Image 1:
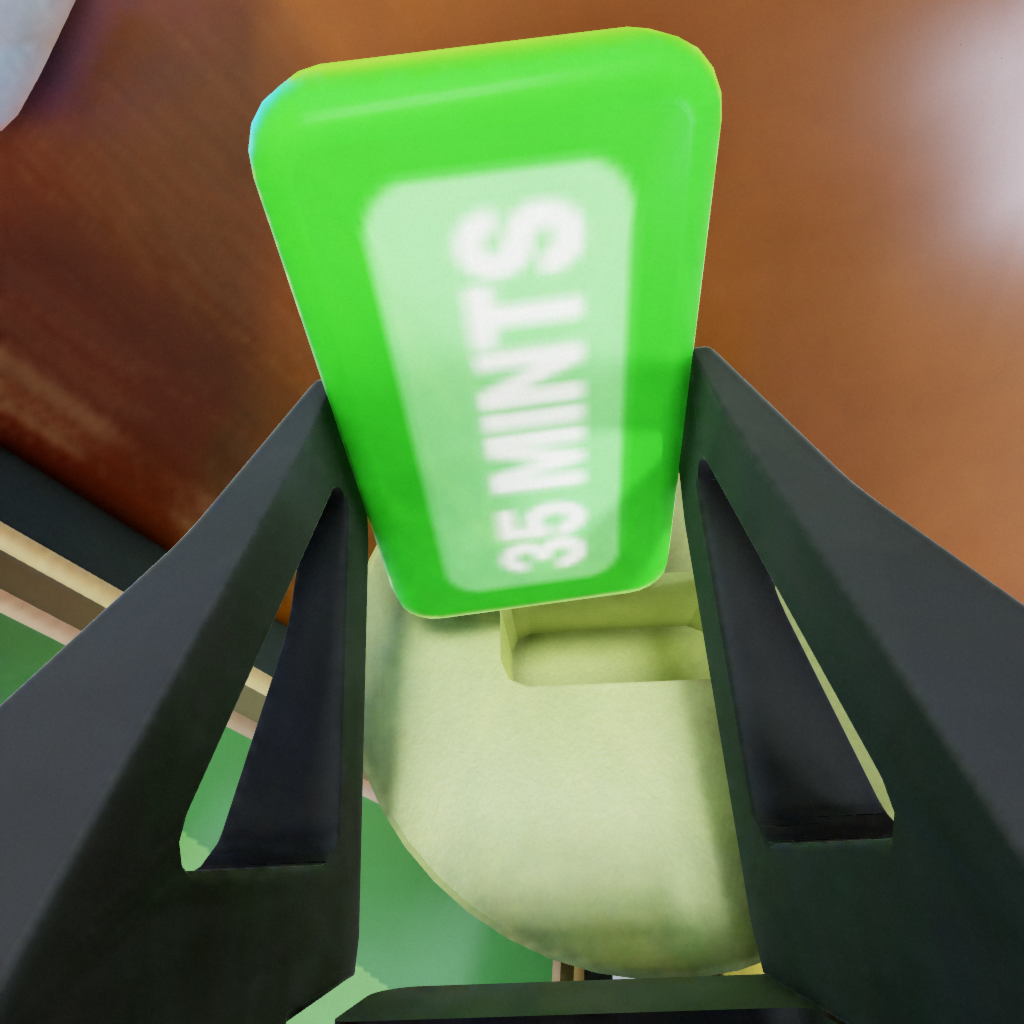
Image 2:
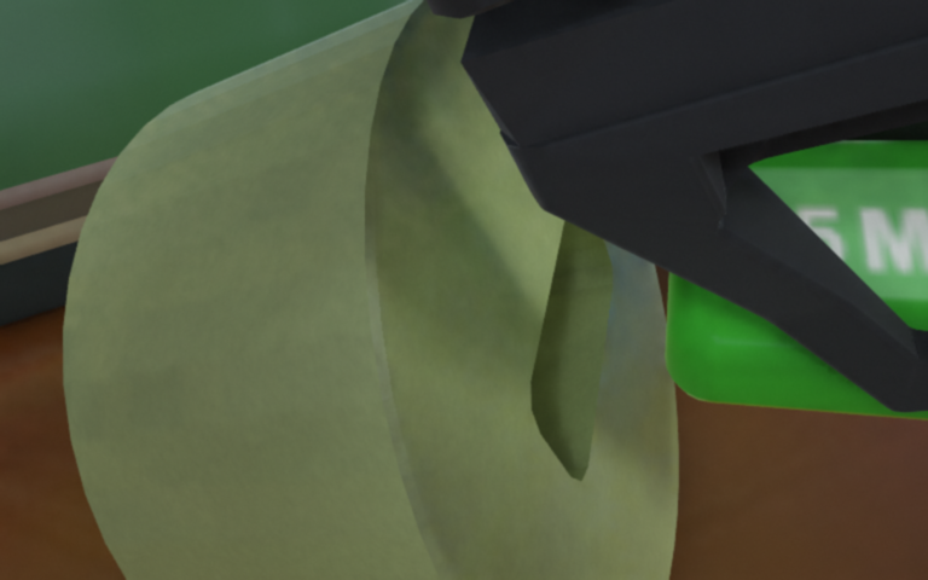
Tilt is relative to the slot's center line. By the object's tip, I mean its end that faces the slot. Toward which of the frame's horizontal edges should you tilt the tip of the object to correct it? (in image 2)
Toward the bottom edge
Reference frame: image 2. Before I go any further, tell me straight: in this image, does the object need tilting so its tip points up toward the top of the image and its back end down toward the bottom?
No
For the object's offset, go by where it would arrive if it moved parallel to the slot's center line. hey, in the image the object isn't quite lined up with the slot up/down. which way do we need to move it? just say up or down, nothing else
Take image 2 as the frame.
down
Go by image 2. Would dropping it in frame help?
Yes
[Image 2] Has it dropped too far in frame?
No
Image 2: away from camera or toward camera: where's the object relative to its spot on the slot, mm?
away from camera, 18.3 mm
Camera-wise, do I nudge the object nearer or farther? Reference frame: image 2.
nearer
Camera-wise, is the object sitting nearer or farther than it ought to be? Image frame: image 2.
farther
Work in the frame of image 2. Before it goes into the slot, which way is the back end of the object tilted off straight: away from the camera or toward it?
The back end is tilted 14° away from the camera.
